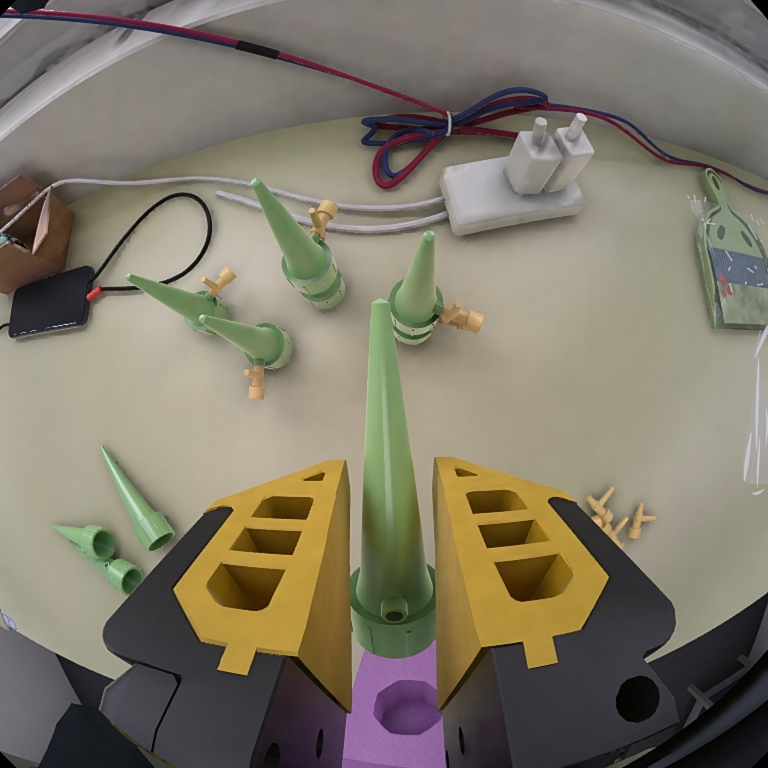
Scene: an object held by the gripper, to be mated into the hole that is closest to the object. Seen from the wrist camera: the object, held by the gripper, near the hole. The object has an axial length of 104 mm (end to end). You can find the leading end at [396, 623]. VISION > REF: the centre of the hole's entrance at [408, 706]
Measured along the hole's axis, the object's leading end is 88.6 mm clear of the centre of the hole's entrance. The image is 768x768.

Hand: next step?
Swing the object's tail end 3.0° left and 2.8° to the far side, pivoting on its leading end. Shift the object 7.6 mm to the far side. Then push it straight in.
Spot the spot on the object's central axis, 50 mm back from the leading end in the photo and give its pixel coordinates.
[391, 513]
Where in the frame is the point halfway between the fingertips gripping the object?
[390, 469]
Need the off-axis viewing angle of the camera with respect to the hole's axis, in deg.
24.9°
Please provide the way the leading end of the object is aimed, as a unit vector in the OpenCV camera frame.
[0.04, 0.95, 0.30]
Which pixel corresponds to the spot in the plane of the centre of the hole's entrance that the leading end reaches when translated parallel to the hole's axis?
[410, 718]
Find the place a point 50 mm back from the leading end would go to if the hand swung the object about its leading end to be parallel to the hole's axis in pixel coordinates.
[380, 508]
